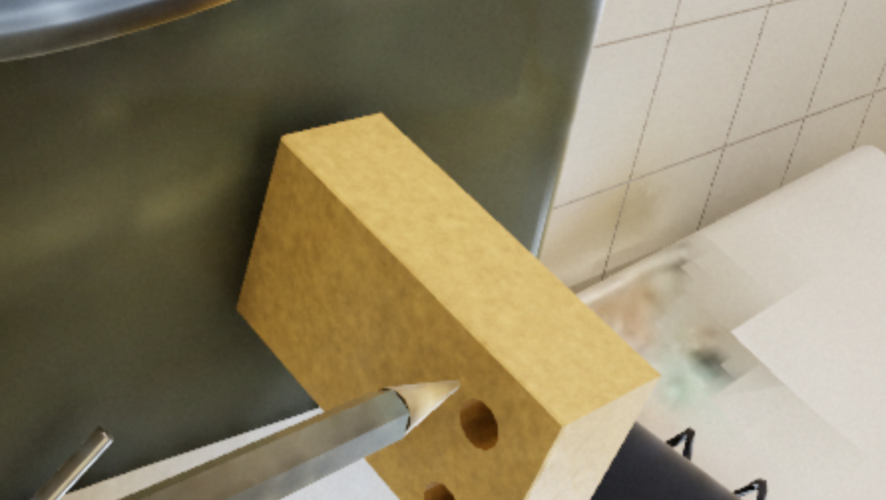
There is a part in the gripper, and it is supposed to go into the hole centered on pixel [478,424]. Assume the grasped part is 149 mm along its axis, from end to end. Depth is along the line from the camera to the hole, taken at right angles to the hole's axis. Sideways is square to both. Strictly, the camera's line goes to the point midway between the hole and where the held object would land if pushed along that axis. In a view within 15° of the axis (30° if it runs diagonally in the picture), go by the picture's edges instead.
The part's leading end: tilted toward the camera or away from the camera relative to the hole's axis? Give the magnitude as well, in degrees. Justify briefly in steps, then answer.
Leading end at (457, 383)
30 mm back along its center line: (317, 448)
If it were straight, that would be at (279, 463)
The difference has a component of 33.8 px toward the camera
At about 4.39 px/mm, that's 33.8 / 4.39 = 7.7 mm
Its rear end leans asin(7.7 / 30) = 15° that way, so its leading end points away from the camera
Final answer: Away, 15°
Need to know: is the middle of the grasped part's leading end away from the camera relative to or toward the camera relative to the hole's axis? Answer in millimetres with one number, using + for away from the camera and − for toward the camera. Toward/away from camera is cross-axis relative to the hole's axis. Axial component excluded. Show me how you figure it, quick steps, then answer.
Leading end at (457, 383), hole at (478, 424)
Gap along the axis ≈ 7.4 mm
Pushed straight in, it lands at (495, 366)
Its miss has a component of 39.6 px toward the camera
Scale that way ≈ 4.47 px/mm
Offset = 39.6 / 4.47 = 8.9 mm
Final answer: -8.9
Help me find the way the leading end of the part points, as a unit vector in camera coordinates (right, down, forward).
[0.54, -0.14, 0.83]
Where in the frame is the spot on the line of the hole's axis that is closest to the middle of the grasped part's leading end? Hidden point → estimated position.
(441, 442)
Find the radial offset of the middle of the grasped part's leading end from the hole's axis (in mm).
10.9 mm
